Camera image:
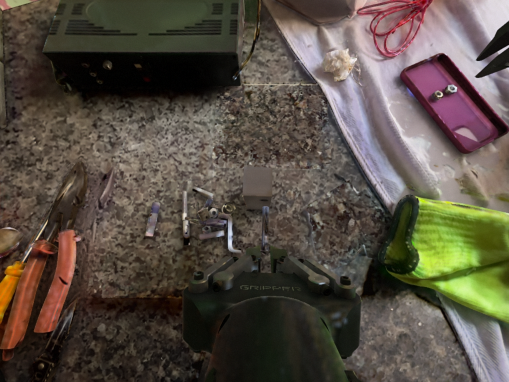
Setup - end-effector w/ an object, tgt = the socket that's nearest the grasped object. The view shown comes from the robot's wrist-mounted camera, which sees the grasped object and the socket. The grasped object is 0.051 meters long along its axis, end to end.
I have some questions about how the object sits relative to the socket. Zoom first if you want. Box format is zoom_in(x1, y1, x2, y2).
zoom_in(230, 160, 330, 260)
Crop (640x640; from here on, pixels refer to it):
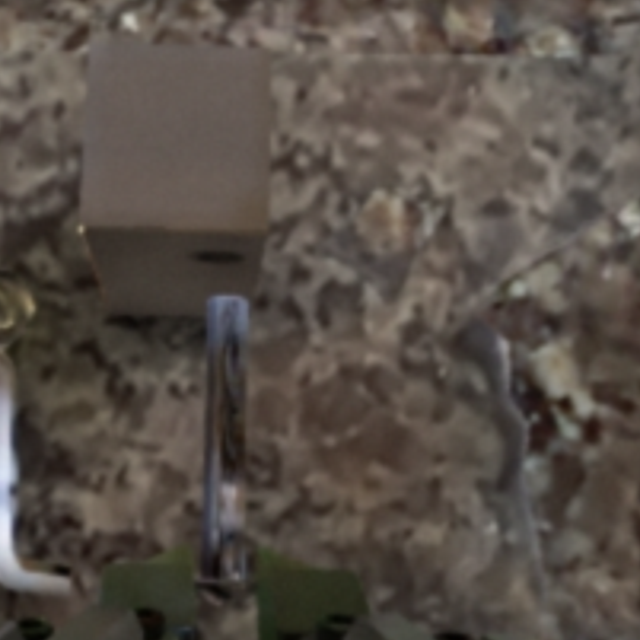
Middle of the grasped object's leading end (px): (228, 299)
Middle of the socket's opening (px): (216, 257)
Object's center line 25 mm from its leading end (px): (225, 446)
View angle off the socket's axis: 77°
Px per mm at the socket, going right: 5.8
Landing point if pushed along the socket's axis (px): (229, 260)
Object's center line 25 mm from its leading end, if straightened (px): (224, 446)
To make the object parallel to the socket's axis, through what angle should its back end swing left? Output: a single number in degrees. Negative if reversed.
0
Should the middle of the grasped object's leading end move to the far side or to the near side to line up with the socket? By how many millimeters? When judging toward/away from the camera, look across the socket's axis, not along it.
Hard to tell from this view: somewhere between 8.0 mm to the near side and 3.0 mm to the far side. I'd look again from closer, or from another side.
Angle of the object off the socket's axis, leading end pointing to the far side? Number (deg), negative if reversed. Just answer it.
0
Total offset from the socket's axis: 3.2 mm
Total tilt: 0°
